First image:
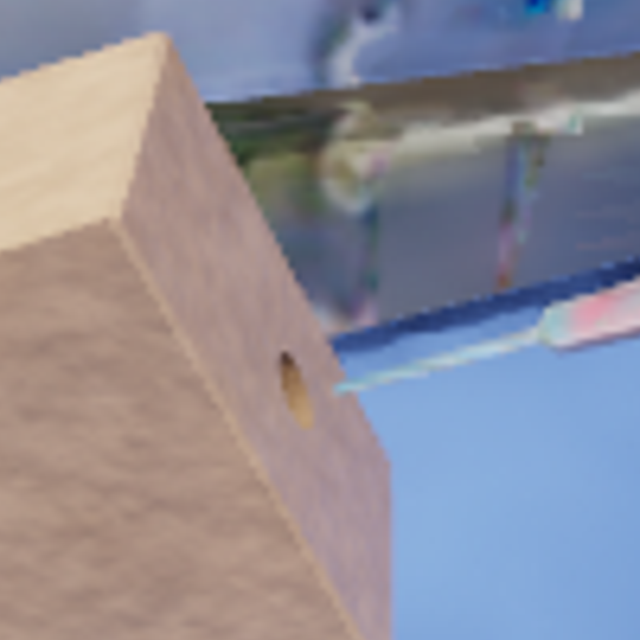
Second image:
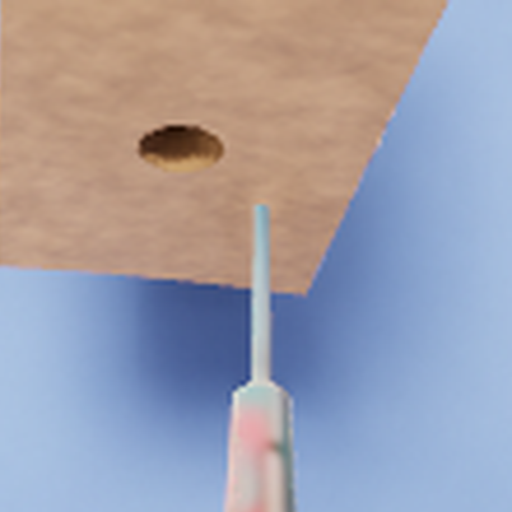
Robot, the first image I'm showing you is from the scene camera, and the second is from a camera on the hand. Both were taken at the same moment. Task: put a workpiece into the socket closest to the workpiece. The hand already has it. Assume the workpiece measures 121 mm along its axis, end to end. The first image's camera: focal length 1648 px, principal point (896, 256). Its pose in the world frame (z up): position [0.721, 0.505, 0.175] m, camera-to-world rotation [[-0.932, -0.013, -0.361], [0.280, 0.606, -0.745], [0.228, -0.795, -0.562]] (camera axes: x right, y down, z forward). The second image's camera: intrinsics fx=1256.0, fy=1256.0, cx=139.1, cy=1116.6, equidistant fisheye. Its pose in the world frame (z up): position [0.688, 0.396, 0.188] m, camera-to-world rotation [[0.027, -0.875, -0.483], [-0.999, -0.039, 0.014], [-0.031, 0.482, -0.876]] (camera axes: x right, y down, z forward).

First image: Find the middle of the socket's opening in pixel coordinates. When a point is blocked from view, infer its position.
(295, 390)
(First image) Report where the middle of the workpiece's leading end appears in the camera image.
(337, 389)
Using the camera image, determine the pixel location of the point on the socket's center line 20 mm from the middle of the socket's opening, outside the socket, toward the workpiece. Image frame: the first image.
(529, 312)
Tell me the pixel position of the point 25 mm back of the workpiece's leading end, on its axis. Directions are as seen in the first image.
(613, 315)
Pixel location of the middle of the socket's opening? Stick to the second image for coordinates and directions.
(180, 148)
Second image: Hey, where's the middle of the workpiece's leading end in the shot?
(261, 207)
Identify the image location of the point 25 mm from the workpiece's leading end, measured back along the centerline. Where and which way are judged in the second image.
(261, 457)
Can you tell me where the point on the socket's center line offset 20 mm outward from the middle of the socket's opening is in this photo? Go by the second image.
(174, 338)
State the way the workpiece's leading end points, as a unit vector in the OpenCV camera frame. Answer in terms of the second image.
[0.02, -0.99, -0.17]
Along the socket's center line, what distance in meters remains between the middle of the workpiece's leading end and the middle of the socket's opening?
0.001 m
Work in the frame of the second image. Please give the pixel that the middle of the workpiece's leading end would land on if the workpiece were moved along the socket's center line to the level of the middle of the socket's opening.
(261, 201)
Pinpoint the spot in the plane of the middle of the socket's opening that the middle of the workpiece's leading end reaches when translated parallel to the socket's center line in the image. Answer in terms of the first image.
(328, 392)
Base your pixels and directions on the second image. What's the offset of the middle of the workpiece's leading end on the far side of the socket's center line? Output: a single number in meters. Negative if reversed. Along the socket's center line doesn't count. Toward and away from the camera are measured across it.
+0.007
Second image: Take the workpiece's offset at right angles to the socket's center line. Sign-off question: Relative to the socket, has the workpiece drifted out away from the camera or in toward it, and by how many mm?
Out away from the camera, 7 mm
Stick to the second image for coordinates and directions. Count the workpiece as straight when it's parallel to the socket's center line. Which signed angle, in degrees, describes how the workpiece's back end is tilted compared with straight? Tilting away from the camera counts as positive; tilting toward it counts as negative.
+5°
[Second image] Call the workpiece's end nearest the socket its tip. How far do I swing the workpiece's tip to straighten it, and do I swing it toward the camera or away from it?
5°, away from the camera
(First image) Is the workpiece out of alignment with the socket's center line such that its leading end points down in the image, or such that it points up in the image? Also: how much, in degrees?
Up, 4°
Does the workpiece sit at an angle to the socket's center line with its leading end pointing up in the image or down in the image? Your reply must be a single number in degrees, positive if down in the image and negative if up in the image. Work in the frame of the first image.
-4
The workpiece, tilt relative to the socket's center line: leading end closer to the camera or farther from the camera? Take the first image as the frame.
Closer
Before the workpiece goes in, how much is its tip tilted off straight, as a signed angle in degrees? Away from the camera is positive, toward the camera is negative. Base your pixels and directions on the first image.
-4°
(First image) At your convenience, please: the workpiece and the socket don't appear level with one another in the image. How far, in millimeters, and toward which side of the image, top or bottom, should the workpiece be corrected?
Toward the top, 1 mm
